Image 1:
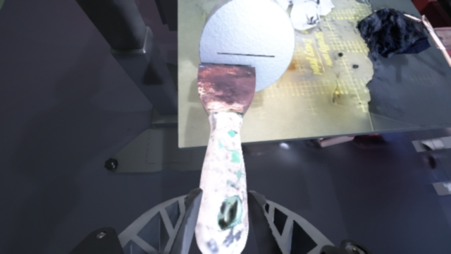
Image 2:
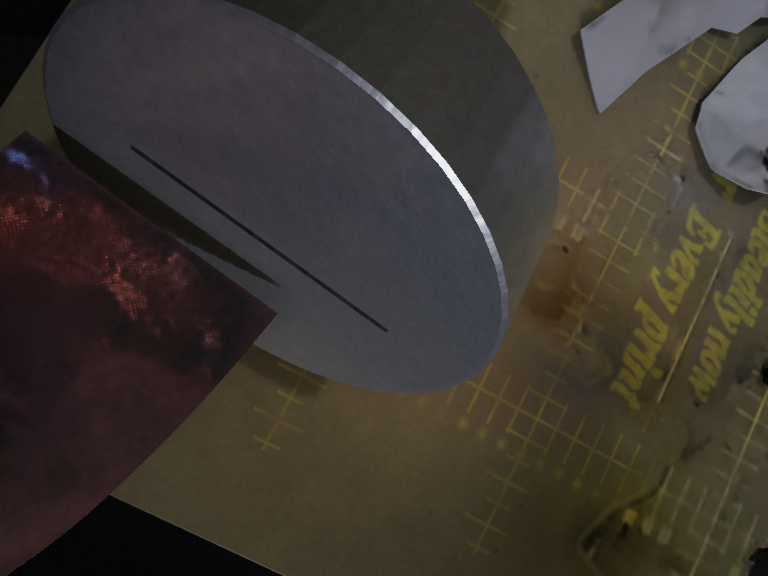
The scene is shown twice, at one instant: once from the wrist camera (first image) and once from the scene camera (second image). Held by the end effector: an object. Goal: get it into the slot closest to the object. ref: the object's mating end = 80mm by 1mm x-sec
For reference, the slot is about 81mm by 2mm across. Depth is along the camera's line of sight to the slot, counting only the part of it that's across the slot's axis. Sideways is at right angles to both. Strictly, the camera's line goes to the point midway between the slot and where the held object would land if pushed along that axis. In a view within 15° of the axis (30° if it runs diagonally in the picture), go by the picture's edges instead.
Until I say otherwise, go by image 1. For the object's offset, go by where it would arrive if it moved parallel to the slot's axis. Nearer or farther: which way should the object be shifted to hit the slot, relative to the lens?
Nearer
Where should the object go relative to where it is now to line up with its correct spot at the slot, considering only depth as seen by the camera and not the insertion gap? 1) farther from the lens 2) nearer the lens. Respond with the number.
2
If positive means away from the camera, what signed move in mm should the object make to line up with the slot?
-8.5 mm
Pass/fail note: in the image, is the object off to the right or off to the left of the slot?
Off to the left
